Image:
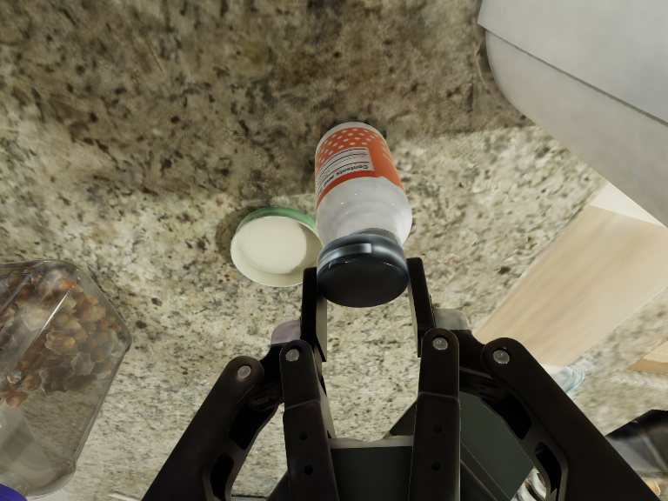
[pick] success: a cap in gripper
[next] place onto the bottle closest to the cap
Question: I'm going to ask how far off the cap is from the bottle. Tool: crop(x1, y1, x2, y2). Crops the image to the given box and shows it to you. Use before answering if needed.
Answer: crop(280, 170, 430, 320)
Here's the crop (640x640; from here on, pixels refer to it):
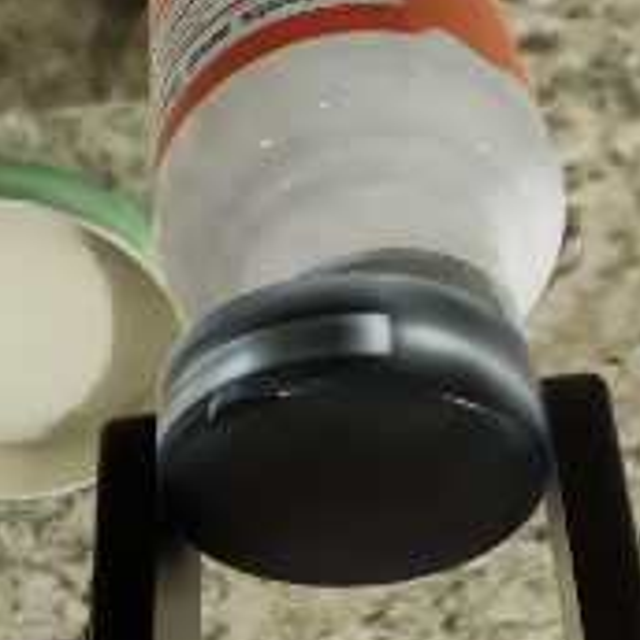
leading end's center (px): (345, 388)
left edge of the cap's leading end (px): (161, 406)
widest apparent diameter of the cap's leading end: 378 px
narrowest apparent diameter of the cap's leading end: 217 px
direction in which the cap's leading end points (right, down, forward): [0.00, -0.80, 0.60]
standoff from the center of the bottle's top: 5.8 mm
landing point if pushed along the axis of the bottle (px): (340, 353)
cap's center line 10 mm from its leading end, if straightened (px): (355, 453)

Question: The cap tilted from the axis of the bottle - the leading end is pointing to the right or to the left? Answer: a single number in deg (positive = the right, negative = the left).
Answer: 4

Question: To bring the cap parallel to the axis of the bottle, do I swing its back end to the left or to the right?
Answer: right

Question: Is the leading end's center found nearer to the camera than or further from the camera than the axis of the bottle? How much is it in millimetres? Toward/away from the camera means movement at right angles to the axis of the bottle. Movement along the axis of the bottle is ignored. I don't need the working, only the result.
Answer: 2.2 mm nearer

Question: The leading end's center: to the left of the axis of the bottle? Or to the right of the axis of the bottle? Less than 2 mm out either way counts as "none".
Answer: left

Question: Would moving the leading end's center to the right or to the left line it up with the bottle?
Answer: right

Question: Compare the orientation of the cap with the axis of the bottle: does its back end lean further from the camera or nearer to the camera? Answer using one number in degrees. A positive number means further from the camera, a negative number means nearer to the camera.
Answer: 12

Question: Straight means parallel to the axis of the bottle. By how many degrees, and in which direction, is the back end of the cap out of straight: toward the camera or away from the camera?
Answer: 12°, away from the camera
